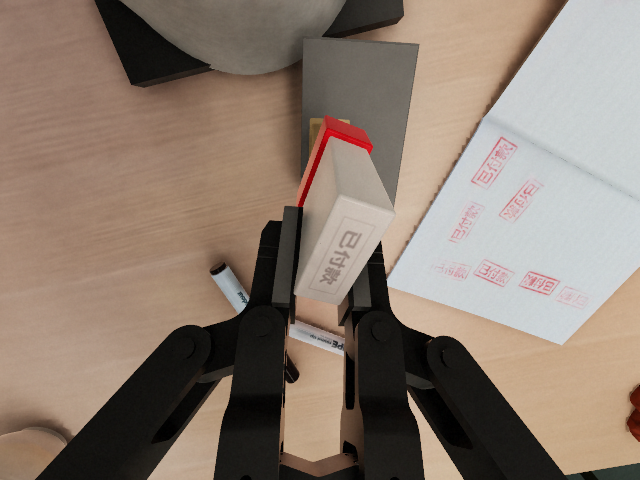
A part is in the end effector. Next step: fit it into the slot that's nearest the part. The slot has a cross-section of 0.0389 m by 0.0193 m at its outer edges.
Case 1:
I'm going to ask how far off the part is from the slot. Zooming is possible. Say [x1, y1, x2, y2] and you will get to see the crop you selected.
[170, 20, 440, 290]
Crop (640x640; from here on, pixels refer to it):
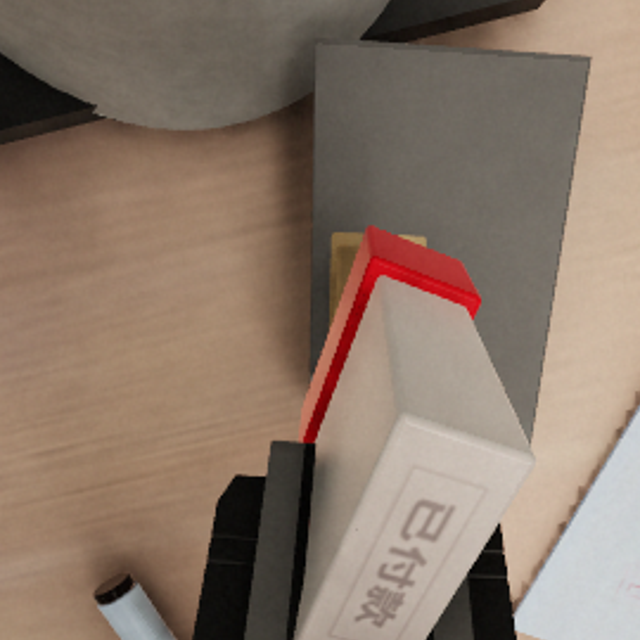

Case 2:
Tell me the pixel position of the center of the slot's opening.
(374,333)

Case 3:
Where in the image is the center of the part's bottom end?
(376,341)

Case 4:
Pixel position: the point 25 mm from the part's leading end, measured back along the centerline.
(383,399)

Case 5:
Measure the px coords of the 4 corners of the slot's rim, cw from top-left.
(337,244), (419,248), (407,413), (331,410)

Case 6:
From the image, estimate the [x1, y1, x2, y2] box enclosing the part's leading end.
[300, 222, 463, 437]

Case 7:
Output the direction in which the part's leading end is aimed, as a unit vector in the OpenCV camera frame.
[-0.01, -0.60, 0.80]

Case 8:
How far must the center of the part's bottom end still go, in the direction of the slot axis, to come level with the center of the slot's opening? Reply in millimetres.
Unclear from nearly end-on: about 30 to 47 mm. A side view would settle it.

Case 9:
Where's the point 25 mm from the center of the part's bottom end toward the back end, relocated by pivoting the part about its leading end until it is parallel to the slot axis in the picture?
(388,362)

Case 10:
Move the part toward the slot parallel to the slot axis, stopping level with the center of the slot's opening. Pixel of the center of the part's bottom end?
(365,321)

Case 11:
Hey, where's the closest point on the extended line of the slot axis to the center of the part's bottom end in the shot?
(387,355)

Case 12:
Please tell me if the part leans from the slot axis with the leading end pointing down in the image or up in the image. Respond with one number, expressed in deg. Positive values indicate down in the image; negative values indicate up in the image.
-14

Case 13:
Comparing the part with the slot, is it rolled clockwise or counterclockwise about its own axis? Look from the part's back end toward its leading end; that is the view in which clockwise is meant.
Clockwise

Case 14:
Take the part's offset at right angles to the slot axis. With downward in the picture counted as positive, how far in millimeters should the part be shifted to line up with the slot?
+2.8 mm

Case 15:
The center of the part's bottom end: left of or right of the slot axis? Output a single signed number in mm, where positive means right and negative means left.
-2.1

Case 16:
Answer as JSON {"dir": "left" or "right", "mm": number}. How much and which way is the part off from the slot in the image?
{"dir": "left", "mm": 2.1}

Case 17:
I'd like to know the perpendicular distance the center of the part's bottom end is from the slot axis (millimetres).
3.5
